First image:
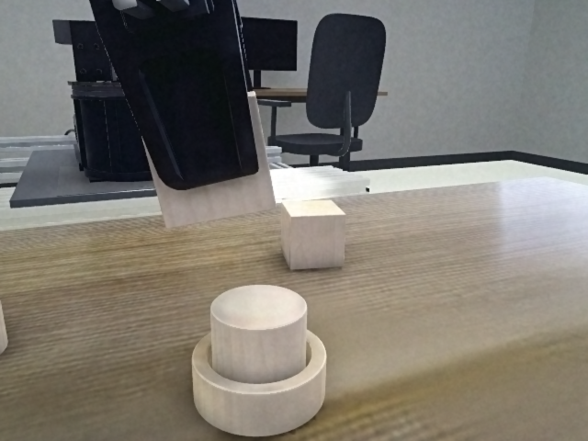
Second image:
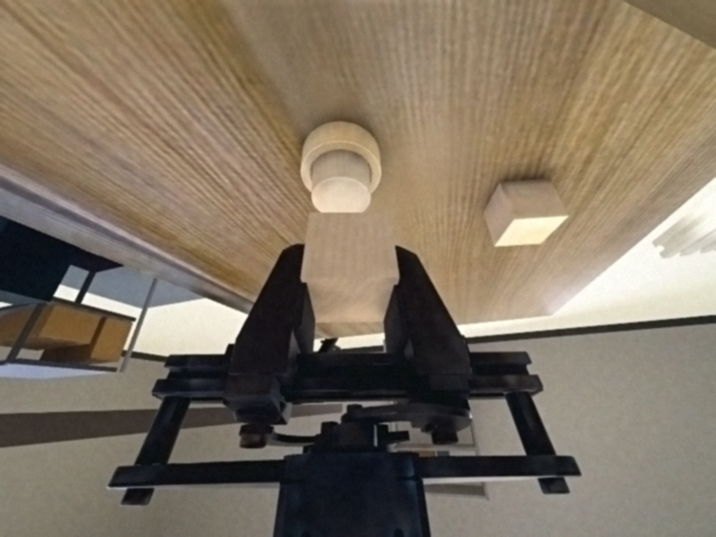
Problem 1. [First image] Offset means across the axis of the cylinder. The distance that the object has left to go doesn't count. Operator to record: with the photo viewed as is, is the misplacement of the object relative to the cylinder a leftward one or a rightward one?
Leftward
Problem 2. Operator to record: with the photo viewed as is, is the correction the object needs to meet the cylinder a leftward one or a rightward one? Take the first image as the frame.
Rightward
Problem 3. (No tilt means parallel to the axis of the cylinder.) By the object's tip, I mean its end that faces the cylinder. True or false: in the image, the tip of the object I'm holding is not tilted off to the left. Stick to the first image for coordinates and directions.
True
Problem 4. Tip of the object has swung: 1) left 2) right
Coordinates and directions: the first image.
2
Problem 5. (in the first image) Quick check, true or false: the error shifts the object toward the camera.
False
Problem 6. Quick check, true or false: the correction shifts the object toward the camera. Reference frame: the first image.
True
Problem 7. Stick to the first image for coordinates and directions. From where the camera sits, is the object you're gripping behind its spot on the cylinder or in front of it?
Behind
